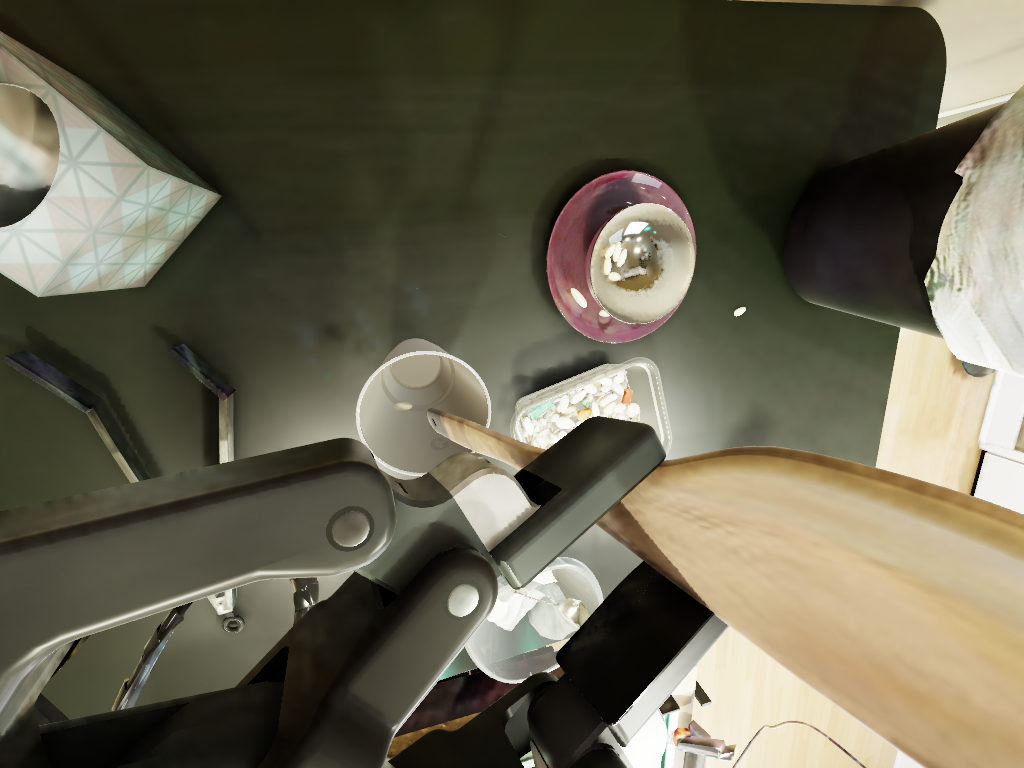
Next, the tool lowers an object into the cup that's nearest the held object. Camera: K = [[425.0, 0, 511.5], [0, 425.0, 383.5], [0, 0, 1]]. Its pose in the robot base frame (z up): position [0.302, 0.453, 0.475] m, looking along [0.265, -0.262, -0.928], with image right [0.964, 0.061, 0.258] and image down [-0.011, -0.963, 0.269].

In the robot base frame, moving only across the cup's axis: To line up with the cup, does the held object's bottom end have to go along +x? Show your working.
Move right ≈ -4.0 mm, along [0.98, 0.21, 0.00]
Move to the far side ≈ 3.3 mm, along [0.21, -0.98, 0.00]
x: -4.0 × 0.98 + 3.3 × 0.21 = -3.2 mm
Answer: No
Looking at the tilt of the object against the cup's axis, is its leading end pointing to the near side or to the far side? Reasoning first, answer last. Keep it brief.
Leading end at [433, 420]
50 mm back along its center line: [452, 429]
If it were straight, that would be at [440, 450]
The difference has a component of 16.1 px to the near side
At about 1.58 px/mm, that's 16.1 / 1.58 = 10.2 mm
Its tail end leans asin(10.2 / 50) = 12° that way, so its leading end points to the far side
Answer: Far side
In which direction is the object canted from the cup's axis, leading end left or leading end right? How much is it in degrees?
Left, 11°
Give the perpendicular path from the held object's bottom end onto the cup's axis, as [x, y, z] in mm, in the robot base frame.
[-3.2, -4.1, 0.0]
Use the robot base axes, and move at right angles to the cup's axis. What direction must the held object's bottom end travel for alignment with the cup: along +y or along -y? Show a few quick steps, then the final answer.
Move right ≈ -4.0 mm, along [0.98, 0.21, 0.00]
Move to the far side ≈ 3.3 mm, along [0.21, -0.98, 0.00]
y: -4.0 × 0.21 + 3.3 × -0.98 = -4.1 mm
Answer: -y
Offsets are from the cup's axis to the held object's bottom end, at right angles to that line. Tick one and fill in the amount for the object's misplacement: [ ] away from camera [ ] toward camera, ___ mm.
Toward camera, 3.3 mm
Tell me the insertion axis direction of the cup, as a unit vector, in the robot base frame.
[0.00, 0.00, -1.00]
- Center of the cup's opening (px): [426, 416]
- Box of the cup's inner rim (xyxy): [359, 354, 488, 473]
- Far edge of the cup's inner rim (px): [439, 471]
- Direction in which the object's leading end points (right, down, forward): [-0.39, -0.03, 0.92]
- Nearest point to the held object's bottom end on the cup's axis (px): [428, 425]
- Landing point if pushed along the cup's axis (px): [430, 410]
